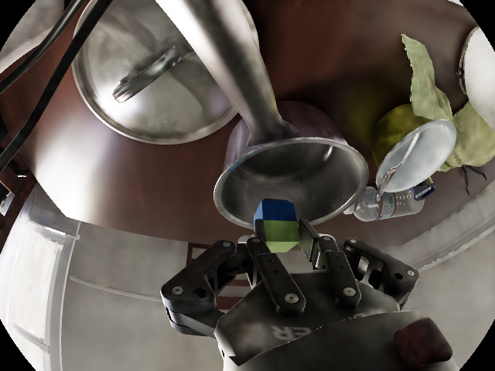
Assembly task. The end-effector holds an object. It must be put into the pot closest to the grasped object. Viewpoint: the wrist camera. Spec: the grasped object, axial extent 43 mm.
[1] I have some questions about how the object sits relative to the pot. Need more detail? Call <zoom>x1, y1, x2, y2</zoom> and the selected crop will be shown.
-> <zoom>110, 50, 410, 350</zoom>
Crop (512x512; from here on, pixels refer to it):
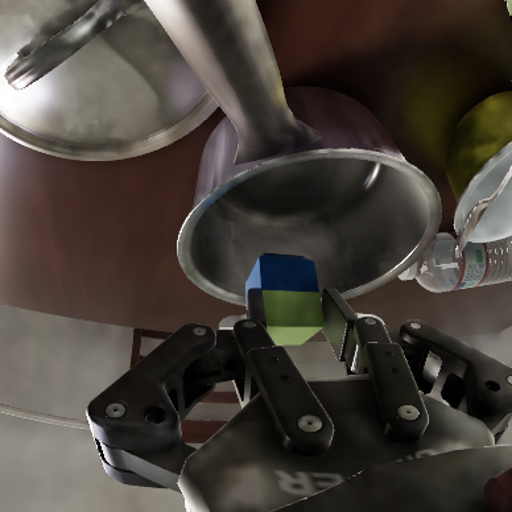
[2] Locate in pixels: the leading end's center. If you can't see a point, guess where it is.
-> (277, 265)
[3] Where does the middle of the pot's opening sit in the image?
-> (313, 252)
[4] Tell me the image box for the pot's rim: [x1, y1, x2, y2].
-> [189, 159, 429, 303]
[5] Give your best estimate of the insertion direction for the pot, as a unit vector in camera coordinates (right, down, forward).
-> [-0.04, -0.81, 0.59]
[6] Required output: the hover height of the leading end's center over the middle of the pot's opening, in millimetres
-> 2.3 mm
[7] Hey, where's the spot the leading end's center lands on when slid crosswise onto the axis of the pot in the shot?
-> (314, 255)
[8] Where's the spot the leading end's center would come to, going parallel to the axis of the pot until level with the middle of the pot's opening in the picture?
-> (277, 262)
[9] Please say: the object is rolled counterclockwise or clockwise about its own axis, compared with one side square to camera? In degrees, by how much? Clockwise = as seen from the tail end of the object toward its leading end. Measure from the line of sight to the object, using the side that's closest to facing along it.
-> Clockwise, 21°
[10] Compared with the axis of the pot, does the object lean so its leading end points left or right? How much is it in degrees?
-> Right, 1°
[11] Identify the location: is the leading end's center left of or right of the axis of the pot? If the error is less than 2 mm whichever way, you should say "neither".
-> Left
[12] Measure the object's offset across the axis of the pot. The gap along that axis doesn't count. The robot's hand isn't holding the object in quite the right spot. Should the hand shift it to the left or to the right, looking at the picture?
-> It should shift it to the right.
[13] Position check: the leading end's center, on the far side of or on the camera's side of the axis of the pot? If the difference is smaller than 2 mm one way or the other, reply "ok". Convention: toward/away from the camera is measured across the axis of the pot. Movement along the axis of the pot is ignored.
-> Far side
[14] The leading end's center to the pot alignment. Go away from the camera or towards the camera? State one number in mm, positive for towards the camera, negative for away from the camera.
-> 4.5
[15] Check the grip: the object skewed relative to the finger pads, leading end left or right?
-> Left
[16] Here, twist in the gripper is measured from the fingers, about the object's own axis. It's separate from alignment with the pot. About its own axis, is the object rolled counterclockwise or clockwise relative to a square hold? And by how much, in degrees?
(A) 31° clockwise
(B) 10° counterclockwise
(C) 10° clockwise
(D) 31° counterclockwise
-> C
